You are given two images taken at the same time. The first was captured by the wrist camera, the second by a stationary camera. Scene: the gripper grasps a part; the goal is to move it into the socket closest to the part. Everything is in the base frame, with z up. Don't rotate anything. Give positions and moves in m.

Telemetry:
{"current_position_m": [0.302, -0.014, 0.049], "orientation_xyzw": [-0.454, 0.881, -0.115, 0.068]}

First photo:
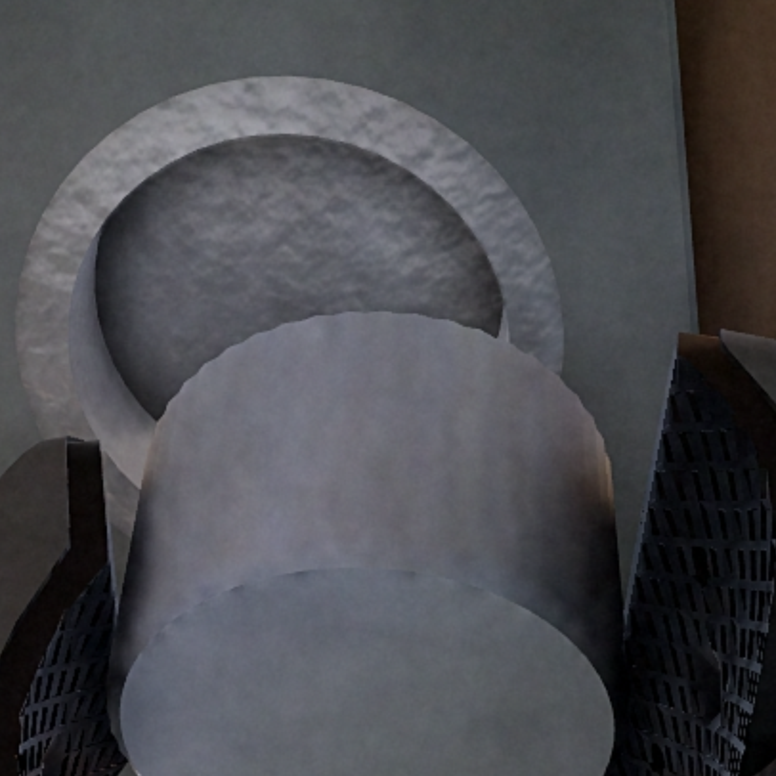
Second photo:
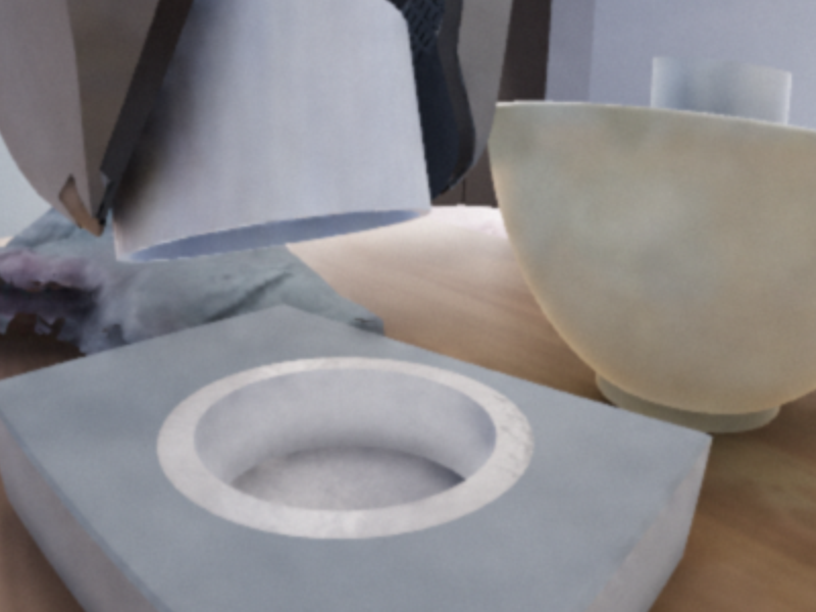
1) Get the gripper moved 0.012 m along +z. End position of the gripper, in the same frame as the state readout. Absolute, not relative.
[0.302, -0.014, 0.061]
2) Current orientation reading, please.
[-0.454, 0.881, -0.115, 0.068]
